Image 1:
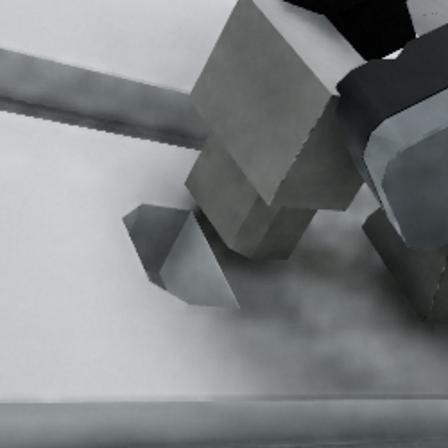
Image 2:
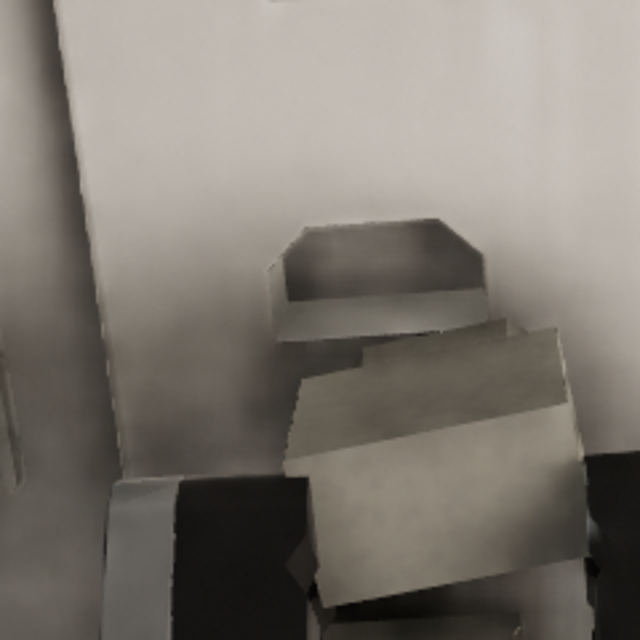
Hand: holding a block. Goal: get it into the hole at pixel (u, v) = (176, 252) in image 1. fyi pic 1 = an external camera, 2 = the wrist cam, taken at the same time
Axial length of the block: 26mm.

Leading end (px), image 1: (232,216)
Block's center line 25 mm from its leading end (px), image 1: (321,58)
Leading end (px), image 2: (445,375)
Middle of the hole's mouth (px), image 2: (377,279)
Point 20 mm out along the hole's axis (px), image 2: (366,359)
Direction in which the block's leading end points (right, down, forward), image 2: [0.02, -0.35, 0.94]
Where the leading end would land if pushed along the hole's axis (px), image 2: (445,364)
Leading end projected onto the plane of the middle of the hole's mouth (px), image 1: (223,232)

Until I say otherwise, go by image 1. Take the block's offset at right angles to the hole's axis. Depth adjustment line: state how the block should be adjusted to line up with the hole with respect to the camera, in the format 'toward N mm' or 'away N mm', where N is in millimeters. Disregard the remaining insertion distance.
toward 9.0 mm

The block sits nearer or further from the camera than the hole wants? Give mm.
Further, 9.0 mm.

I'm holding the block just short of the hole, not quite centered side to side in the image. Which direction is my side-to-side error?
Rightward.

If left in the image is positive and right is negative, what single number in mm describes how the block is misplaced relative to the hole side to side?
-3.9 mm
